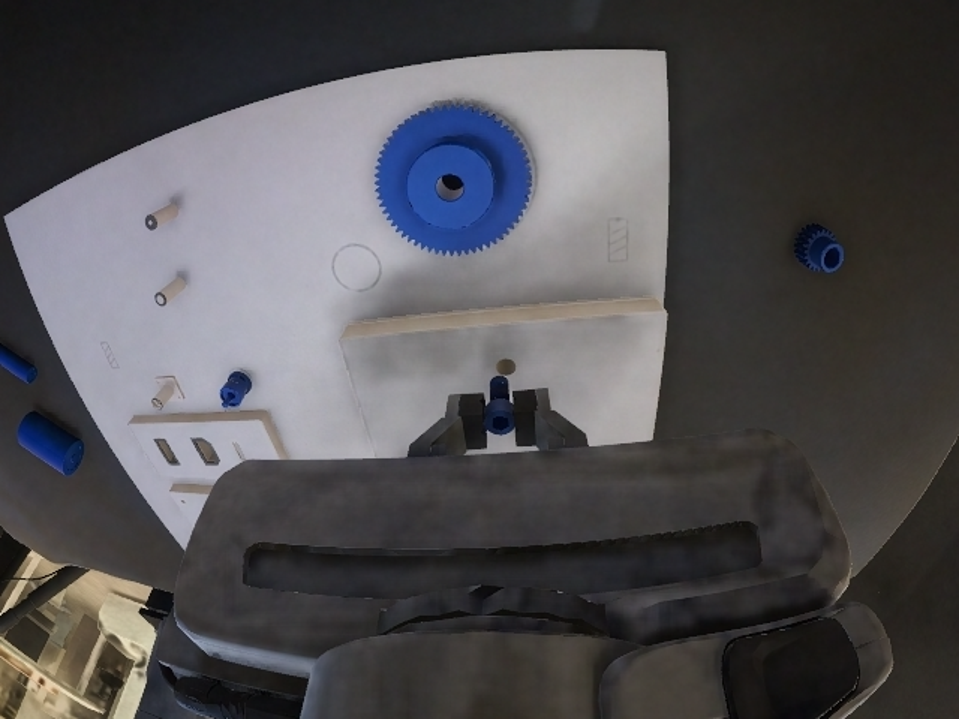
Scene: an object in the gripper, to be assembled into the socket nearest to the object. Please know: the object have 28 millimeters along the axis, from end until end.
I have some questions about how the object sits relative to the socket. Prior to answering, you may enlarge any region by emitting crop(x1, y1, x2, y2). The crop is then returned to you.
crop(400, 310, 550, 460)
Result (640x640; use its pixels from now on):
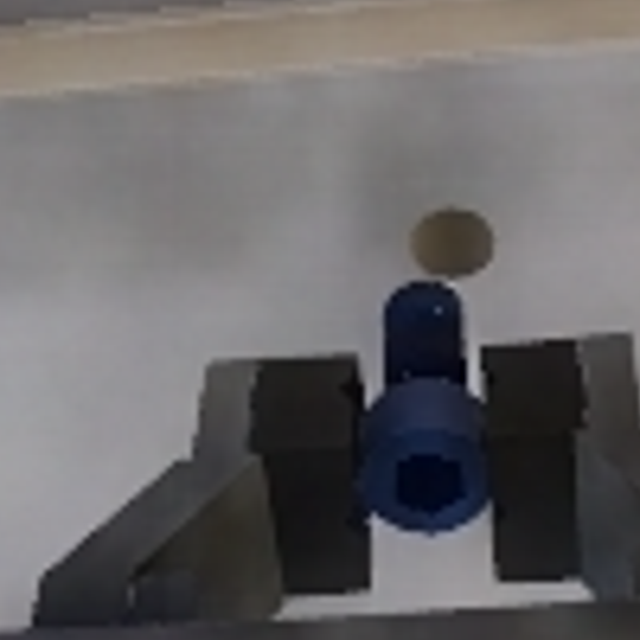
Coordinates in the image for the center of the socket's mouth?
(452, 244)
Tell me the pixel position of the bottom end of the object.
(423, 309)
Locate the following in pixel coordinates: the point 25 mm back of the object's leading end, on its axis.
(421, 463)
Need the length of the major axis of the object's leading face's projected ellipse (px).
81 px
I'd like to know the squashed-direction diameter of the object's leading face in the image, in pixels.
65 px
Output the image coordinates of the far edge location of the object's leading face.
(424, 341)
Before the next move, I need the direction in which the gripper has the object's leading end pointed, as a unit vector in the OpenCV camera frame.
[0.04, -0.54, 0.84]
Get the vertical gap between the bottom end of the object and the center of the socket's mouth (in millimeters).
9.7 mm
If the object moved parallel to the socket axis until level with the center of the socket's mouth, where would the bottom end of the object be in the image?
(422, 257)
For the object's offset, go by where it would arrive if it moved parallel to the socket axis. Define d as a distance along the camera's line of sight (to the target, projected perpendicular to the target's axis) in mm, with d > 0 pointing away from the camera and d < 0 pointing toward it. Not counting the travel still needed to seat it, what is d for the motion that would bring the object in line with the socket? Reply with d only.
-1.5
